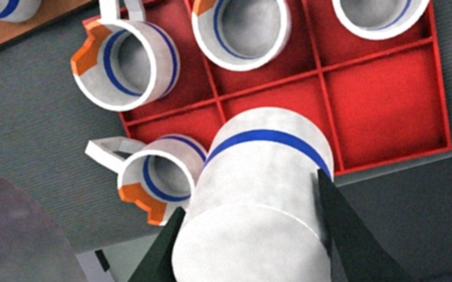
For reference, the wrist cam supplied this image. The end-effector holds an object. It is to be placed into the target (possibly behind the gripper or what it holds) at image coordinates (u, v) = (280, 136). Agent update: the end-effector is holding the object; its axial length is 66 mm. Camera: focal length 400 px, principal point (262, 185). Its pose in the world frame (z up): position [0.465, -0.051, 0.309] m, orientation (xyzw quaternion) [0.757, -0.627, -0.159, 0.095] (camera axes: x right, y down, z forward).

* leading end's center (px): (270, 167)
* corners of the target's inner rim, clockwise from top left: (219, 100), (318, 72), (341, 171), (247, 192)
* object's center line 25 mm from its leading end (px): (264, 197)
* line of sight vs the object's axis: 26°
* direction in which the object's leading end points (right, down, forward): [0.10, -0.48, 0.87]
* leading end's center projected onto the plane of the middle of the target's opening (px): (289, 111)
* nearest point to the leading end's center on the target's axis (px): (256, 208)

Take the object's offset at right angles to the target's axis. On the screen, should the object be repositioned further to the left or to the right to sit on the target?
It should be repositioned further to the left.

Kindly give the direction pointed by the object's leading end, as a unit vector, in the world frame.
[0.14, 0.04, -0.99]

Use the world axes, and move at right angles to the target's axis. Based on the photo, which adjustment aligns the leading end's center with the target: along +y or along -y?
+y

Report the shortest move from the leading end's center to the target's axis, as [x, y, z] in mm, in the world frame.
[-19.9, 2.9, 0.0]

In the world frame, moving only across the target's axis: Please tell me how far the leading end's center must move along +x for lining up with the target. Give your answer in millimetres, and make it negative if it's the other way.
-19.9

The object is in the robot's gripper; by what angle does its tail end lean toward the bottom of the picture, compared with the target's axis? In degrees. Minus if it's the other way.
8

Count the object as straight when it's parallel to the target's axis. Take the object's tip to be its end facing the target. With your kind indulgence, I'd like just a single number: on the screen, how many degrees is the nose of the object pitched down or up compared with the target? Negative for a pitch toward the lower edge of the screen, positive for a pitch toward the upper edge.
+8°

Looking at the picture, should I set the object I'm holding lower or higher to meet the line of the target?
lower

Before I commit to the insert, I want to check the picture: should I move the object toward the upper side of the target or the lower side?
Move it toward the lower side in the picture.

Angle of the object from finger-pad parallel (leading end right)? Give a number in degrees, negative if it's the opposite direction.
0
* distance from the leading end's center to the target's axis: 20.1 mm
